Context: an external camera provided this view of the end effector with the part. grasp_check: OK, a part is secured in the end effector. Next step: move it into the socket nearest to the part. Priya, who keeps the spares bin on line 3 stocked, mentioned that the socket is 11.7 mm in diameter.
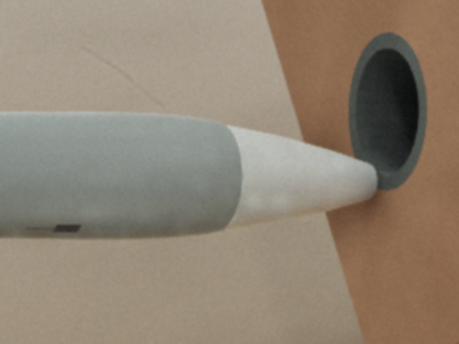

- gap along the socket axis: 0.3 mm
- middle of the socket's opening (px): (386, 111)

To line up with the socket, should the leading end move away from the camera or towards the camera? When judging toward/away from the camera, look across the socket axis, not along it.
towards

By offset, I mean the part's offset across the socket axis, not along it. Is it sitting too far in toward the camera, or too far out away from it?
Too far out away from it
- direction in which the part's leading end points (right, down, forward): [0.87, 0.05, 0.48]
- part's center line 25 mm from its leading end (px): (119, 176)
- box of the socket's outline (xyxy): [355, 48, 418, 174]

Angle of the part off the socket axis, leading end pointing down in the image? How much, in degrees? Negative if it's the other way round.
1

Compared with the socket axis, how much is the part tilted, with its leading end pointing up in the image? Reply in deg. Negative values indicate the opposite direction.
-1
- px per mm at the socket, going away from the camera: 5.4

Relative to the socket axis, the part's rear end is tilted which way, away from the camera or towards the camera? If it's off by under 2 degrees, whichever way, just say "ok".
ok

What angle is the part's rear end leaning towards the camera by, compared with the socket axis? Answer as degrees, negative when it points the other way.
1
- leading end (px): (369, 181)
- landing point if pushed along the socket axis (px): (372, 181)
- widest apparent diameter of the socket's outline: 127 px
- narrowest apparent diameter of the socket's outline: 63 px
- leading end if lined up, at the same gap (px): (383, 111)
